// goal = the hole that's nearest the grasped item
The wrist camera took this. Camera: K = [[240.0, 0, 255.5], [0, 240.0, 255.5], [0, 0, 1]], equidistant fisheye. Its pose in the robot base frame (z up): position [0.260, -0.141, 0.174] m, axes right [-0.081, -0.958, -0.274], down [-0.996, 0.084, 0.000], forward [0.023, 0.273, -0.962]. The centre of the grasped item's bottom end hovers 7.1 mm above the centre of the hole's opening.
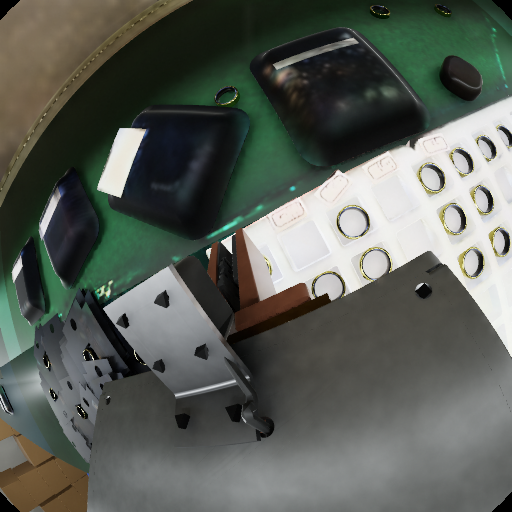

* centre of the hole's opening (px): [257, 268]
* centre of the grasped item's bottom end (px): [255, 269]
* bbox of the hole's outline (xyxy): [231, 241, 283, 295]
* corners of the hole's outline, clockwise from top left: [231, 259], [265, 241], [283, 277], [248, 295]
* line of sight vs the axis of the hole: 16°
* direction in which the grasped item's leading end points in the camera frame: [0.20, -0.13, 0.97]
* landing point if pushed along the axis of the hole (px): [258, 268]
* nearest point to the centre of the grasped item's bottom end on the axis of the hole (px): [254, 269]

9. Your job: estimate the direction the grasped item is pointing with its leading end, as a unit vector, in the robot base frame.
[0.14, 0.06, -0.99]

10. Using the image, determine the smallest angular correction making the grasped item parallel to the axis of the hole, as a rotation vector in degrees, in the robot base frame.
[-3, 8, 0]

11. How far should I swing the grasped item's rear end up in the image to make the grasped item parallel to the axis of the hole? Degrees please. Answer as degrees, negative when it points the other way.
8

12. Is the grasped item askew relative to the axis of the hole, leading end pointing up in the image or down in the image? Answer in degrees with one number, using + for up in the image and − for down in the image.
8

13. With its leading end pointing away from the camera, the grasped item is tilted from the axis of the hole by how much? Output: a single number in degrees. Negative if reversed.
3
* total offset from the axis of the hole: 0.9 mm
